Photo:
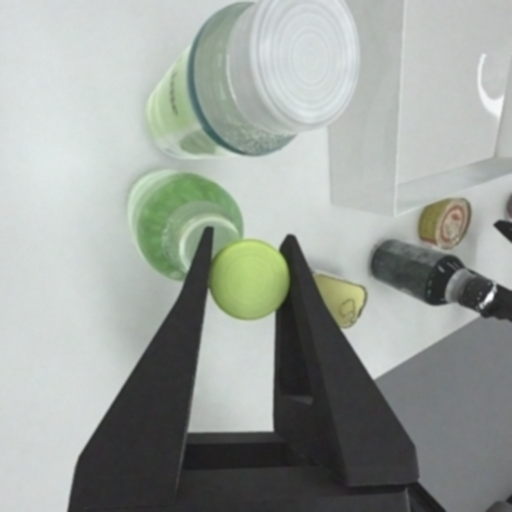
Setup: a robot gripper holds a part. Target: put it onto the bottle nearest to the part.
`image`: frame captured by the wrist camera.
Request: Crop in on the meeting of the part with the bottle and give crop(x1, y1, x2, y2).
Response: crop(150, 220, 290, 360)
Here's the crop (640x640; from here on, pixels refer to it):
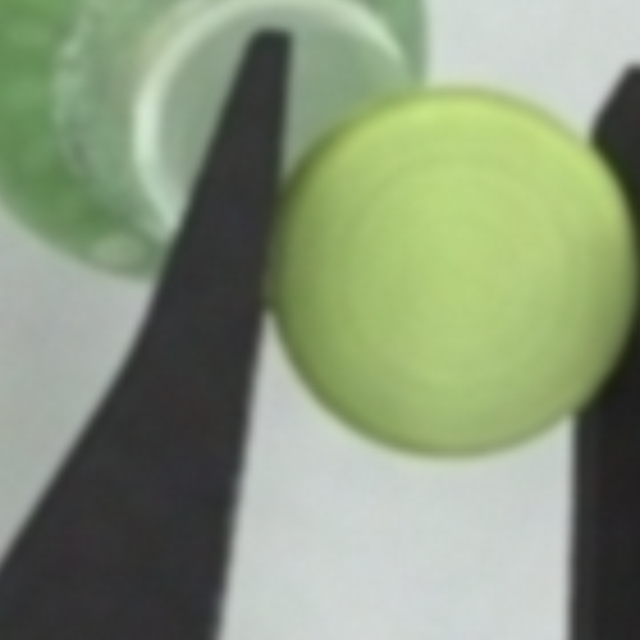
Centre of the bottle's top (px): [314, 159]
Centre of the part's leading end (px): [441, 262]
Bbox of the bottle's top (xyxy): [181, 28, 433, 283]
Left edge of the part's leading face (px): [266, 290]
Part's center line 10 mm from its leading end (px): [455, 273]
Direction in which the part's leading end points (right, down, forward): [-0.15, -0.01, 0.99]
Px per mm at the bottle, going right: 10.0
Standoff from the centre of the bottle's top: 19.1 mm
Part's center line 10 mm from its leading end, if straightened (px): [493, 306]
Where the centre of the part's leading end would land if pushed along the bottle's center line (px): [362, 193]

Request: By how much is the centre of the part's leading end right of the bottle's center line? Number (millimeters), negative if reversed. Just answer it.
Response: +4.8

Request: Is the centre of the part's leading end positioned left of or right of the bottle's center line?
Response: Right

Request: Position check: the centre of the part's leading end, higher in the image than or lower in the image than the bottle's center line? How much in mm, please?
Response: Lower, 4.3 mm

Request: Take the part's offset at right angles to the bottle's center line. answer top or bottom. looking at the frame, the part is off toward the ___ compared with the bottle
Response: bottom

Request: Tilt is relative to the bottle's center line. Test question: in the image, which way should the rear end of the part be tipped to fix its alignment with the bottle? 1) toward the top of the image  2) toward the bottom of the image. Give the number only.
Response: 2

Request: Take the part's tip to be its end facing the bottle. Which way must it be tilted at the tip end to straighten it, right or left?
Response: left
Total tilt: 25 degrees
